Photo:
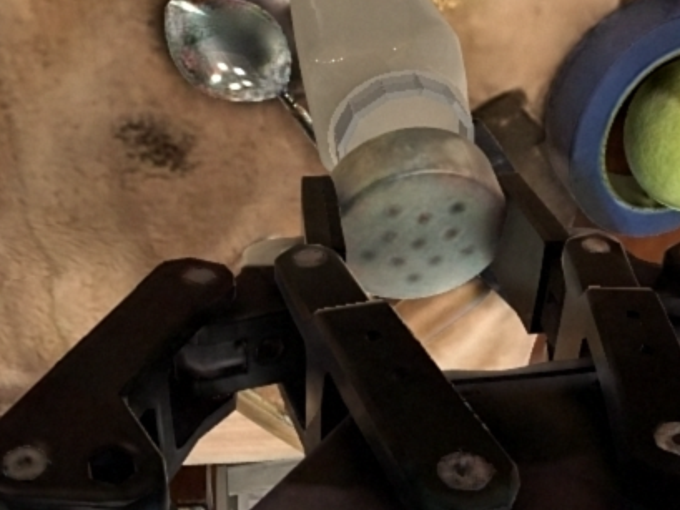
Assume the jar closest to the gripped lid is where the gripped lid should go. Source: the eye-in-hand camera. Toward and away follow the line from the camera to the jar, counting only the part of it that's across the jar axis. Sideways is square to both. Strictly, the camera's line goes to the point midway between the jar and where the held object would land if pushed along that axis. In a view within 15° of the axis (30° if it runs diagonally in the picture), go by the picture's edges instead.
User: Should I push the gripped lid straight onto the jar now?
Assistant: Not yet. Tilt the gripped lid's tail end 3.3° right and 4.3° toward the camera, pivoting on its leading end. Move the gripped lid 3.5 mm right and 1.8 mm toward the camera. Then push it straight on.
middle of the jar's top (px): (407, 152)
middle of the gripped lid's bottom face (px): (407, 194)
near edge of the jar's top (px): (386, 94)
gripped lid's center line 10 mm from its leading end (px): (415, 223)
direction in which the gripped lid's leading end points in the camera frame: [-0.05, -0.53, 0.85]
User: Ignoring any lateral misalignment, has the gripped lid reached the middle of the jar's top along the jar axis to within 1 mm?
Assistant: no
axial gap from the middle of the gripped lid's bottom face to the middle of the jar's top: 14.2 mm
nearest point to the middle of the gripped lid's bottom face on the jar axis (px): (420, 183)
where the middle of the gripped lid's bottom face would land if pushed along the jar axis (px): (396, 162)
